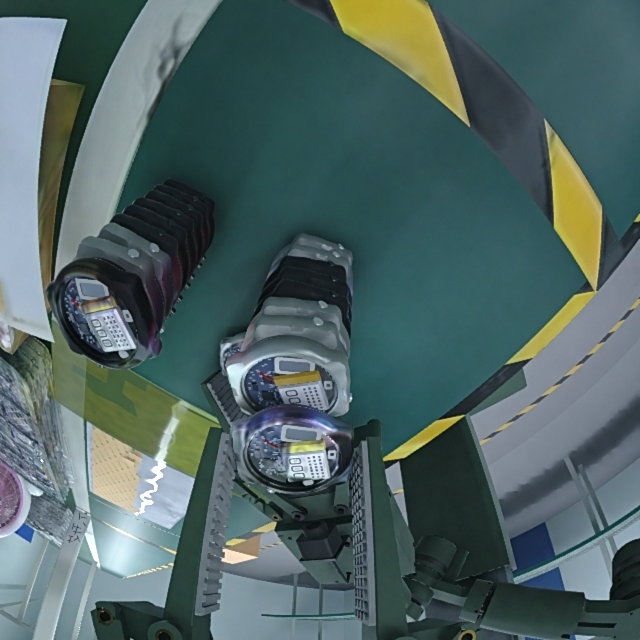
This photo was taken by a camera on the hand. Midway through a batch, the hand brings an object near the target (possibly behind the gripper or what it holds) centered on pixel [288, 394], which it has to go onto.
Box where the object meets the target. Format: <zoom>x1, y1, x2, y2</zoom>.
<zoom>180, 320, 380, 520</zoom>
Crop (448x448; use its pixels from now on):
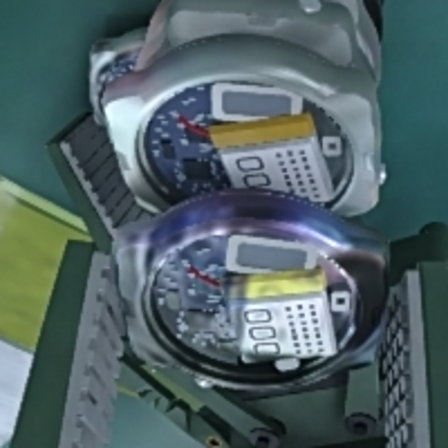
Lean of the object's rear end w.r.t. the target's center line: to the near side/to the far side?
near side
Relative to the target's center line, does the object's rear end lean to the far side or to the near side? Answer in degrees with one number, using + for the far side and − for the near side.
-14
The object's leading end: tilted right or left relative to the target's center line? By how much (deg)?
1° left
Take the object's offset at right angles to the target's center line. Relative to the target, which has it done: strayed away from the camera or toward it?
away
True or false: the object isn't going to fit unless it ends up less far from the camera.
True
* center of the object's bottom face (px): [254, 280]
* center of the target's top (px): [243, 166]
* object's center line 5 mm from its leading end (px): [252, 298]
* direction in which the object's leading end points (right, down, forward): [-0.02, -0.34, 0.94]
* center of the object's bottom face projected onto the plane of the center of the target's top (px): [258, 236]
